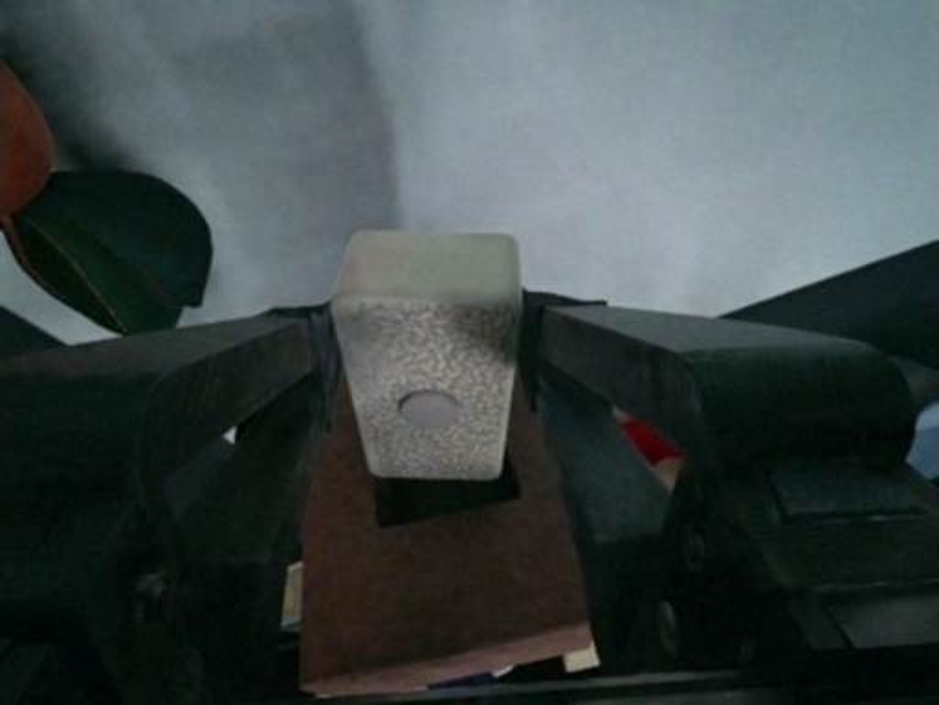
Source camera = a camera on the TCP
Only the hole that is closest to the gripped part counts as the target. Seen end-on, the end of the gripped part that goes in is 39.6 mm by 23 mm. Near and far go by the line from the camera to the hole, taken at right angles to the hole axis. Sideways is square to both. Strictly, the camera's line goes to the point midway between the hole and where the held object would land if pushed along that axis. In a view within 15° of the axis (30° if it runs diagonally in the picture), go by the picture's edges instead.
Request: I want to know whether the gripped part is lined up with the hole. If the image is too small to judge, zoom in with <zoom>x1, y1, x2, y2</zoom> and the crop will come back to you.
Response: <zoom>170, 210, 580, 620</zoom>
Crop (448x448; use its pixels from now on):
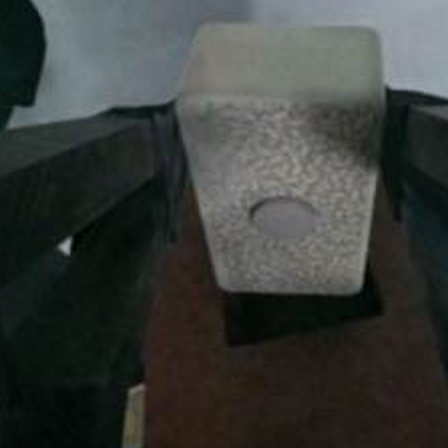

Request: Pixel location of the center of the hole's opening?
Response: (298, 284)

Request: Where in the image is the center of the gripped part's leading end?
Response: (292, 258)

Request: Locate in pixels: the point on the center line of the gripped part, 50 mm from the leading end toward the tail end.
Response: (282, 137)

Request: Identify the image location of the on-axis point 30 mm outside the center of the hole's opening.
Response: (278, 233)

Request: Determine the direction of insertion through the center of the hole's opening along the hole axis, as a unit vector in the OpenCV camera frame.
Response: [0.12, 0.60, 0.79]

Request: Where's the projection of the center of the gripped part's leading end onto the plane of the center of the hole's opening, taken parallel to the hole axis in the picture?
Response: (295, 267)

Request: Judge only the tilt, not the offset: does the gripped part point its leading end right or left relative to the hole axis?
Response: Left

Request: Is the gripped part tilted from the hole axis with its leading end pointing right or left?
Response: Left

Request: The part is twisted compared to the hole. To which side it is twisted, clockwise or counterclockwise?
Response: Clockwise

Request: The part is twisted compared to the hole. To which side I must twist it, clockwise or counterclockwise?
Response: Counterclockwise

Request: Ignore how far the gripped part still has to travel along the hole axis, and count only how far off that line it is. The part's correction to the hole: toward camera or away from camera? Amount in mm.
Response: Toward camera, 5.5 mm.

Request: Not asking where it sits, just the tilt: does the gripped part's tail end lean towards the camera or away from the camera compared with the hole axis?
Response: Away

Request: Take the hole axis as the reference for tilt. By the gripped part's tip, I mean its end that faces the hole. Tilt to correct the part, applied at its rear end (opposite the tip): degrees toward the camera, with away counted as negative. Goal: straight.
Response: 2°

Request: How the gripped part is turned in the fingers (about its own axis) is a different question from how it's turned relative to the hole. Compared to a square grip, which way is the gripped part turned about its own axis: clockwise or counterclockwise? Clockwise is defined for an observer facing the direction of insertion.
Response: Clockwise

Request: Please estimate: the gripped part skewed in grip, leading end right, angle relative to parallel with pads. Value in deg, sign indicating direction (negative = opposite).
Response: +2

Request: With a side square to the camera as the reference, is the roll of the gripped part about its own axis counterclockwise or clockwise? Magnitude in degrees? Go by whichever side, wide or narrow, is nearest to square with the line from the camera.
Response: Clockwise, 8°

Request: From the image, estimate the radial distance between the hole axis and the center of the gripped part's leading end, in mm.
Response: 5.6 mm
